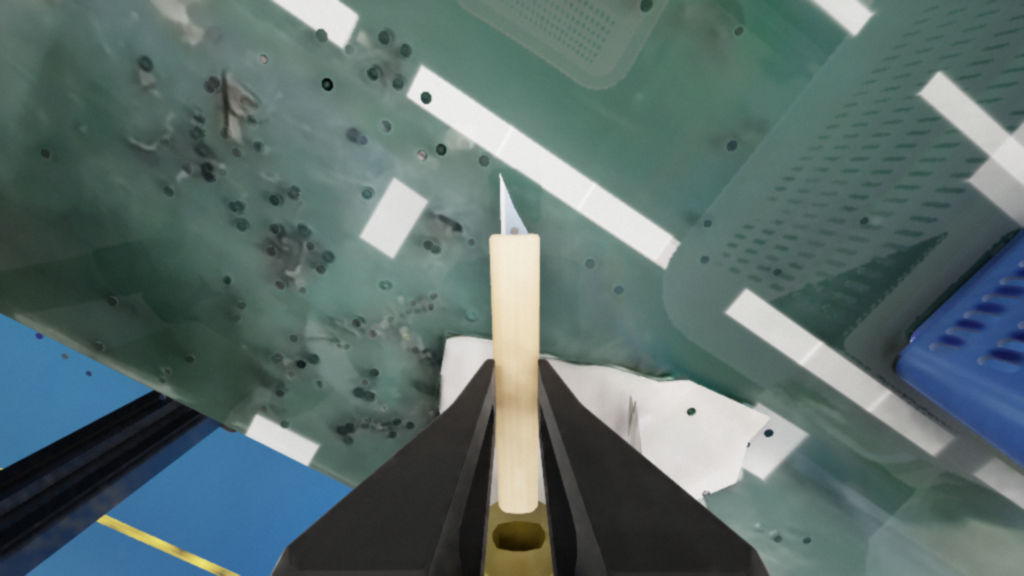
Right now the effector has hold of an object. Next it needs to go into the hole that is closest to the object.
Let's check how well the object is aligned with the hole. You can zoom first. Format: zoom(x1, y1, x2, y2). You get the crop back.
zoom(390, 340, 600, 550)
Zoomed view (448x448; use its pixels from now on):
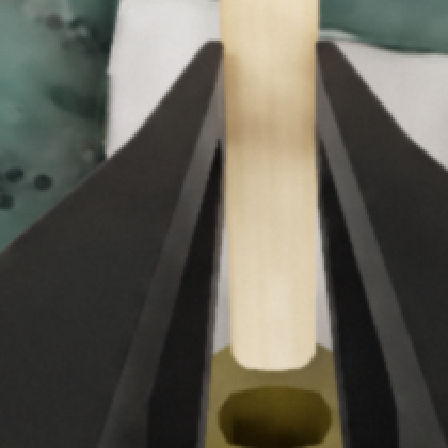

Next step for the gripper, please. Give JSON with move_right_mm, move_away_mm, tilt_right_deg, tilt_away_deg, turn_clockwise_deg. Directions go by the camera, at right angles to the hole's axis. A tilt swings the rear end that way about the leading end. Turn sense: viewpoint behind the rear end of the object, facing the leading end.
{"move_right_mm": 0.0, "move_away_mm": -1.5, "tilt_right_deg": 0, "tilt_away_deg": 0, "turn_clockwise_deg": 0}

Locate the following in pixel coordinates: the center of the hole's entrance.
(274, 417)

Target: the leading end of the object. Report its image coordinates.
(273, 357)

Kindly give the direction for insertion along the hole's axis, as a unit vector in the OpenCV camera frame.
[0.02, 0.97, 0.26]

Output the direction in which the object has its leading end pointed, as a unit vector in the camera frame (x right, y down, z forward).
[0.02, 0.97, 0.25]

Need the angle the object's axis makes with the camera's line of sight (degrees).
42°

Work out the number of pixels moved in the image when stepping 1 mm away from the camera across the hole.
5.4

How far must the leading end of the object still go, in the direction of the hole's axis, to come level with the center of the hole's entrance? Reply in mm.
11.8 mm

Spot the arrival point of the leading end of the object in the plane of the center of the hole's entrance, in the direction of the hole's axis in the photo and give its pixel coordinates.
(274, 409)
